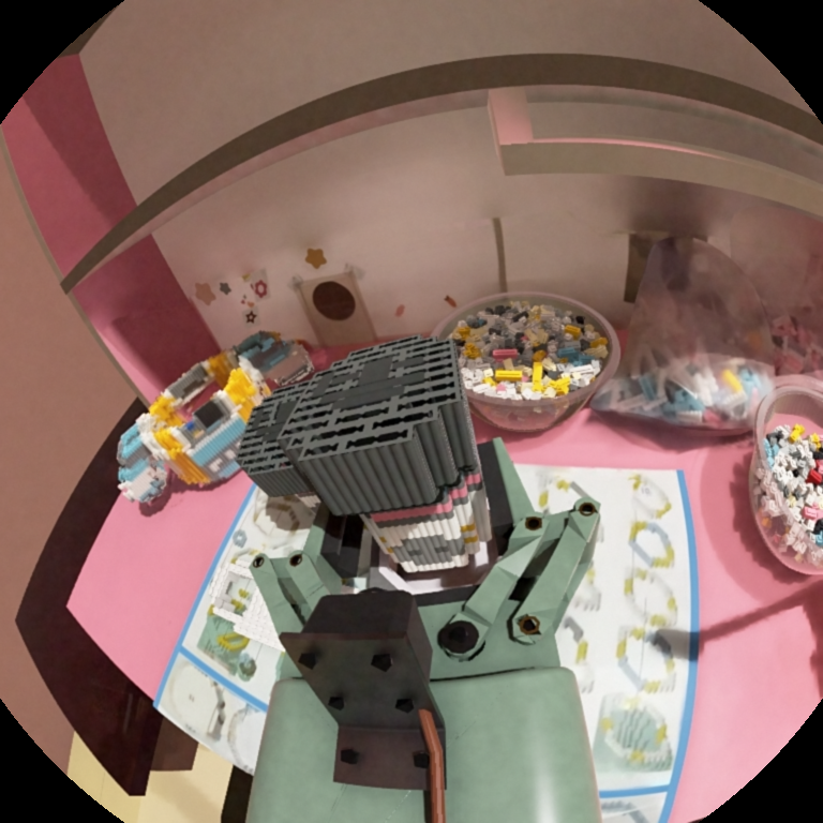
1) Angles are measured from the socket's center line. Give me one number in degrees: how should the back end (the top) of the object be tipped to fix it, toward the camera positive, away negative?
+12.3°
